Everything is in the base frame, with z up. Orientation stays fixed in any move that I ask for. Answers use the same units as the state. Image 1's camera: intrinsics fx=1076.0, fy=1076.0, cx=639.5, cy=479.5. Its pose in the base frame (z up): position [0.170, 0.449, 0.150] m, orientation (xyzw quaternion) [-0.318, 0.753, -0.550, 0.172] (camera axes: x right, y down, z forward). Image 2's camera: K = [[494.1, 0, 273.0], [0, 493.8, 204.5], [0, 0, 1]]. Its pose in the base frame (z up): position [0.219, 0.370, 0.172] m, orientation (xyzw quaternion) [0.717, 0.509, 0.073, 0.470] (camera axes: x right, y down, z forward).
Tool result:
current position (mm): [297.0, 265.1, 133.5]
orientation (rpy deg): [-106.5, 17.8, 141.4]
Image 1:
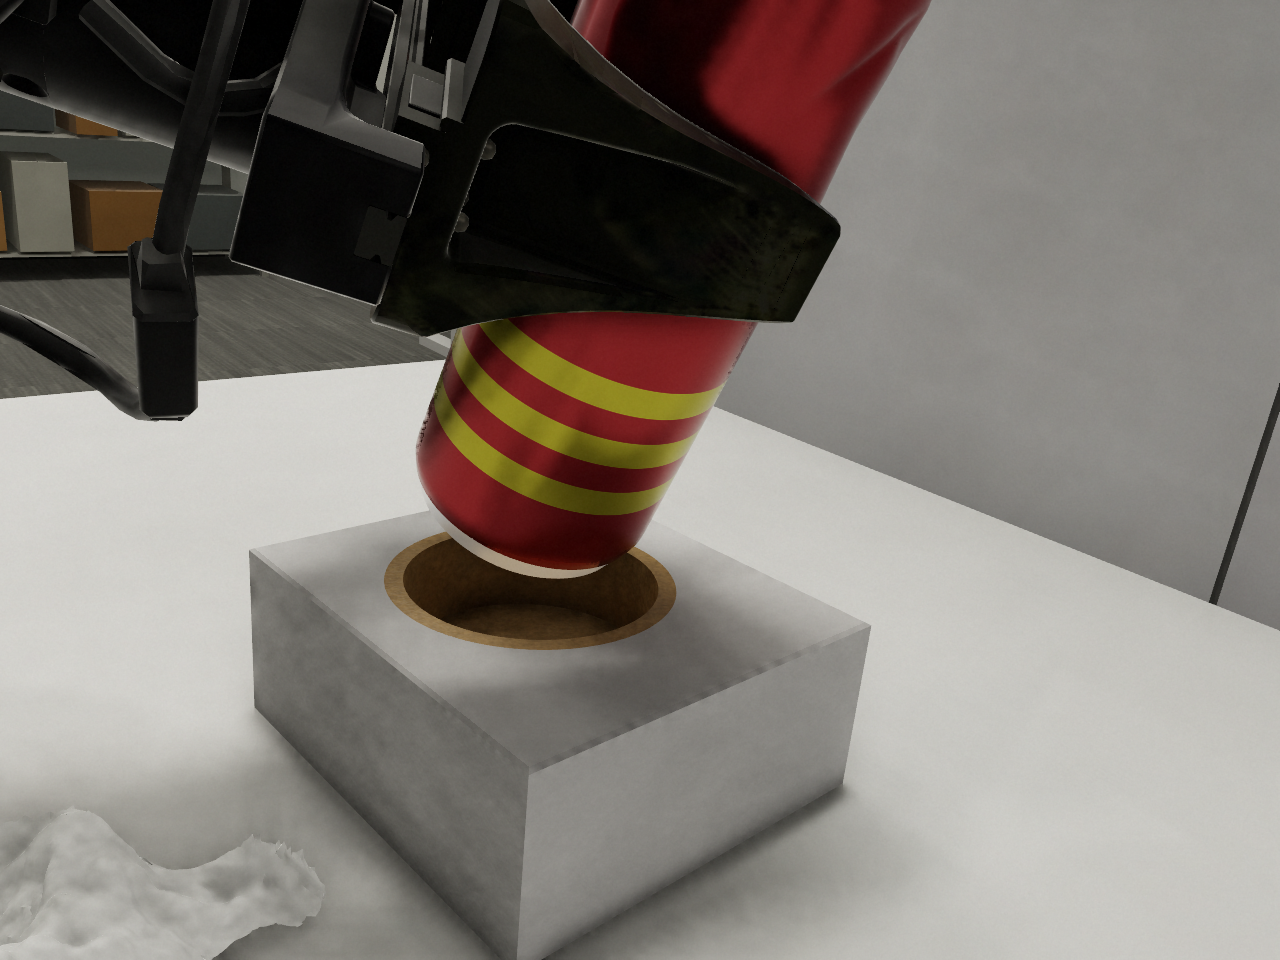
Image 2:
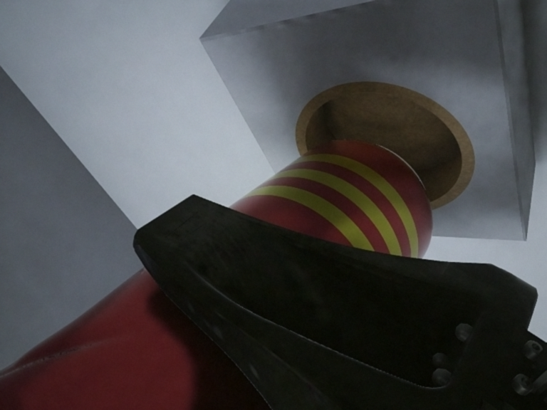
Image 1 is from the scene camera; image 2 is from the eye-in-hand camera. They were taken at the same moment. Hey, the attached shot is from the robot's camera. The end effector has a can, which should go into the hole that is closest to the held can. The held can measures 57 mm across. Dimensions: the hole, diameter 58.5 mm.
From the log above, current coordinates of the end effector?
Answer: [297.0, 265.1, 133.5]

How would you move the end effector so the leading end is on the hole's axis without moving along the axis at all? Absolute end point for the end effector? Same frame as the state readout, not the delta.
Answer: [285.2, 271.4, 133.5]

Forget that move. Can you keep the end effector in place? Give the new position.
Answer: [297.0, 265.1, 133.5]
